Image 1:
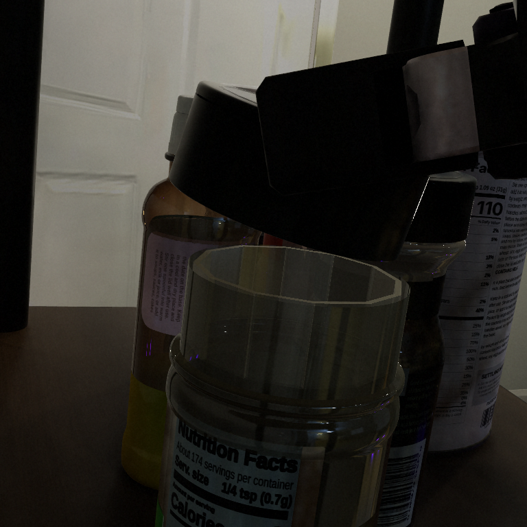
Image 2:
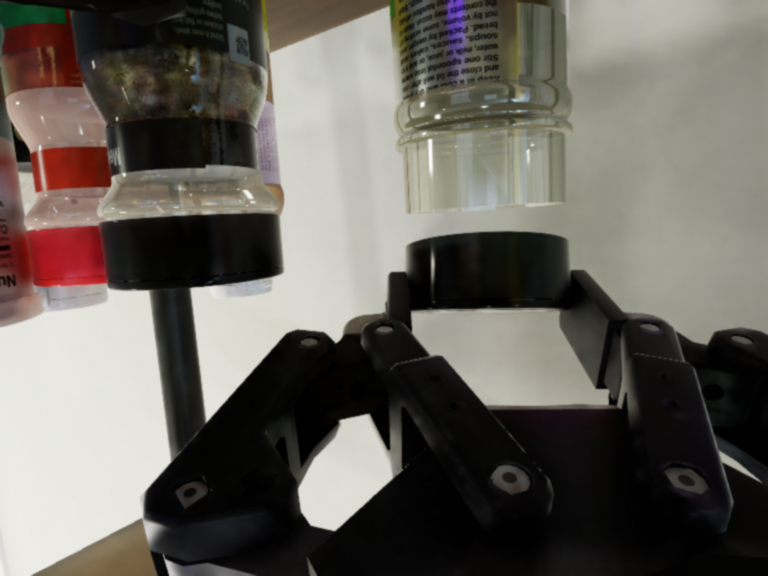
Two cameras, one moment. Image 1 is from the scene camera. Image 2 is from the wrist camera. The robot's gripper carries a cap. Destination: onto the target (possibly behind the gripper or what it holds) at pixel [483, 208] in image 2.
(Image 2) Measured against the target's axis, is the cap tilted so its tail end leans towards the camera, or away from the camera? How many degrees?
towards, 12°
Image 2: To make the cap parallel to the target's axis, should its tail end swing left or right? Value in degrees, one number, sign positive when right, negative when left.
1
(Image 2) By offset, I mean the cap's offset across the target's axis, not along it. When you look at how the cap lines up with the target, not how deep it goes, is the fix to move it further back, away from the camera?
No
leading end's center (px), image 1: [284, 214]
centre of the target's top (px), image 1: [299, 271]
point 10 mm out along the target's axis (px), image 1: [304, 228]
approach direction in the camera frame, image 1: [-0.12, 0.96, 0.24]
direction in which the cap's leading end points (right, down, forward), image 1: [-0.33, 0.91, 0.24]
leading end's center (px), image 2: [484, 246]
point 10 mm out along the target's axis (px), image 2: [484, 239]
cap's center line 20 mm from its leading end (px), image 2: [485, 305]
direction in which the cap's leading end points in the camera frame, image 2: [-0.01, -1.00, 0.08]
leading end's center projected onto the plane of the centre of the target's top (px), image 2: [482, 209]
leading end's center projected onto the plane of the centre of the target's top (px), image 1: [277, 268]
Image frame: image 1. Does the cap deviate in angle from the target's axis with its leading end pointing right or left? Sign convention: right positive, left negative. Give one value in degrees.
-12
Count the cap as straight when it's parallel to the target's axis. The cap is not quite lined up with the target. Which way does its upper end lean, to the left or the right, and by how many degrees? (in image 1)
To the right, 12°
